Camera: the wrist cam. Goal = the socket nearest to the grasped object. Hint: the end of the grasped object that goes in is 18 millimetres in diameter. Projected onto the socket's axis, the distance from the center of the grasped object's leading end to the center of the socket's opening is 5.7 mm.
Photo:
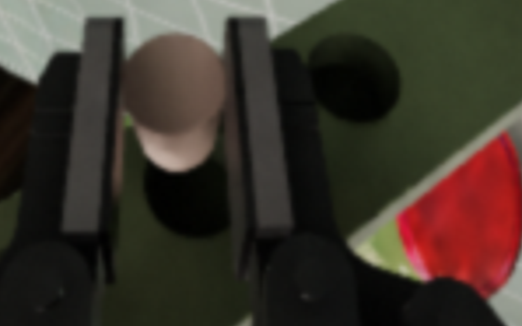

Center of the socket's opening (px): [197, 180]
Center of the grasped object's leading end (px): [178, 132]
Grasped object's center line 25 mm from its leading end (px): [173, 84]
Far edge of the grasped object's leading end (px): [183, 95]
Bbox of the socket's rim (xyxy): [143, 127, 250, 238]
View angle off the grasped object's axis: 19 degrees
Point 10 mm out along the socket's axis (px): [200, 162]
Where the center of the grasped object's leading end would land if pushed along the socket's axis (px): [177, 143]
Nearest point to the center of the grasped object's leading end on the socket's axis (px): [198, 170]
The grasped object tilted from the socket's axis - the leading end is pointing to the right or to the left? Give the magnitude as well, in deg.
Right, 4 degrees
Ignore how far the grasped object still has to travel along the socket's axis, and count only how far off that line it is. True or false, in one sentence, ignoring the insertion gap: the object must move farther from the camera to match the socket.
False, it must not move farther from the camera.
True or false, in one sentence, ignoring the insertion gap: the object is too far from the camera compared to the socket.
True, it is too far from the camera.
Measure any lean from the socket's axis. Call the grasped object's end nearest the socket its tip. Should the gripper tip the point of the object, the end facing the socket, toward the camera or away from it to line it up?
Toward the camera
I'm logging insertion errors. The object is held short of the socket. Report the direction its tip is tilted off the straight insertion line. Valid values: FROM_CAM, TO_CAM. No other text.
FROM_CAM
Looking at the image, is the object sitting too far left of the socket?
Yes
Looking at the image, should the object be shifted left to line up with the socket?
No
